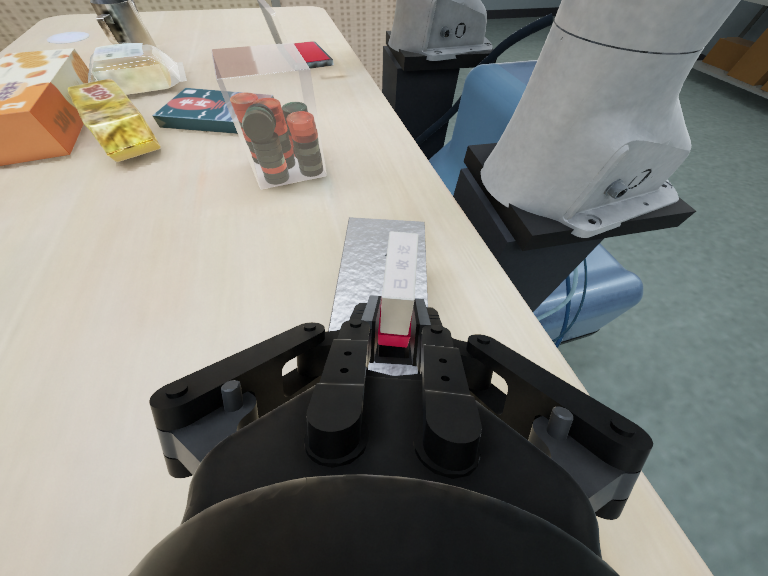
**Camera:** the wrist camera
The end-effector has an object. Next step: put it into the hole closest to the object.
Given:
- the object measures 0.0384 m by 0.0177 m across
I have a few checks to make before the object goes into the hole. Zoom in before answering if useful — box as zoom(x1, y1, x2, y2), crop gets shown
zoom(300, 200, 510, 410)
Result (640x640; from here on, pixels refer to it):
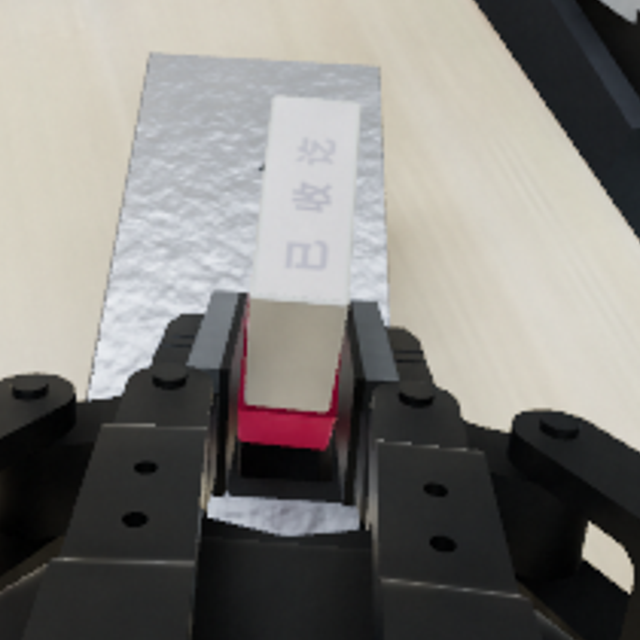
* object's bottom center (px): [290, 354]
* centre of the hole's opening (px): [288, 389]
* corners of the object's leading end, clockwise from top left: [257, 268], [338, 275], [326, 450], [237, 441]
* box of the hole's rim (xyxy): [237, 306, 333, 482]
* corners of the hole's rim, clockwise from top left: [248, 306], [333, 312], [333, 482], [237, 476]
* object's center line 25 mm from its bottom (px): [295, 307]
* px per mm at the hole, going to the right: 4.7
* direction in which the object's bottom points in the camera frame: [0.00, 0.44, 0.90]
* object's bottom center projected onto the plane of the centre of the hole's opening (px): [288, 372]
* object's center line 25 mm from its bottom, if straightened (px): [299, 289]

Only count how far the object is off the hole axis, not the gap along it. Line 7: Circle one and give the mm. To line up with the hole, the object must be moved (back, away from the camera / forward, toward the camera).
Forward, toward the camera, 4.1 mm

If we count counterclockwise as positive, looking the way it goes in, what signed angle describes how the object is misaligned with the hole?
-2.7°

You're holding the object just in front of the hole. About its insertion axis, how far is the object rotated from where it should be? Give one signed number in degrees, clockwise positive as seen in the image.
+2.7°

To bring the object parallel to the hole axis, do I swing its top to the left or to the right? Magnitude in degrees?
0.3 deg right

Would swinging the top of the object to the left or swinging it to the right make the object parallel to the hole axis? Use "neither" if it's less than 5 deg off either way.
neither

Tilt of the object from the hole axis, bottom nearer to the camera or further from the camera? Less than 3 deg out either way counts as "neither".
further

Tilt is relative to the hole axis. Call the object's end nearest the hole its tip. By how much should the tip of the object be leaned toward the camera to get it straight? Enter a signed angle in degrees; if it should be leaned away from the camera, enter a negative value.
8.5°
